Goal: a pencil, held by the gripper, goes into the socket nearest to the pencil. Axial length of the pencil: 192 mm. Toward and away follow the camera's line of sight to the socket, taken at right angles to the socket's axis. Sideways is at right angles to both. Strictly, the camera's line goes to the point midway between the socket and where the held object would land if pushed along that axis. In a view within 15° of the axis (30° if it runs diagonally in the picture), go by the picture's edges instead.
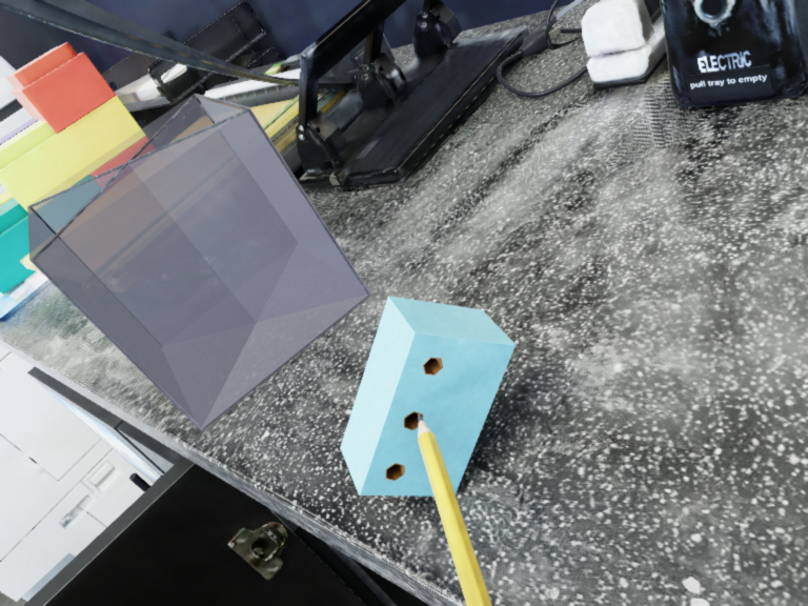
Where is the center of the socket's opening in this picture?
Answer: [413, 420]
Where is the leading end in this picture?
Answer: [418, 413]
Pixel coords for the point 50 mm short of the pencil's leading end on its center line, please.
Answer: [448, 506]
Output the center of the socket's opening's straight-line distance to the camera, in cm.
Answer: 28.1 cm
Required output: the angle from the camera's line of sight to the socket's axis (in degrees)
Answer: 42°
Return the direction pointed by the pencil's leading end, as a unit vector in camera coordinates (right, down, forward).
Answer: [-0.18, -0.50, 0.85]
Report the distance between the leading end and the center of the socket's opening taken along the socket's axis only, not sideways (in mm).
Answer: 6.5 mm
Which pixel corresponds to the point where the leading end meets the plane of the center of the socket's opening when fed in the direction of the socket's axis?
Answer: [413, 404]
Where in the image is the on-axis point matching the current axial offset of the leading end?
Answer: [418, 430]
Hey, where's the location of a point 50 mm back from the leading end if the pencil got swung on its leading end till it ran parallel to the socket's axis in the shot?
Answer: [468, 497]
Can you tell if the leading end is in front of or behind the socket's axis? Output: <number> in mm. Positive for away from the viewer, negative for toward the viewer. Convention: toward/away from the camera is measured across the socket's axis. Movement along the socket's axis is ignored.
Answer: -7.6
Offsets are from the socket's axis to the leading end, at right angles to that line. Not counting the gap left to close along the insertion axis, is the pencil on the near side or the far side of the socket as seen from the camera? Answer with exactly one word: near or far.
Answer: near
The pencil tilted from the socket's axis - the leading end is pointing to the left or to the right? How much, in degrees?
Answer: Right, 9°
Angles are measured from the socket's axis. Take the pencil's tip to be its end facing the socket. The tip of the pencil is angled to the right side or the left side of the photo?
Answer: It is angled to the right side.
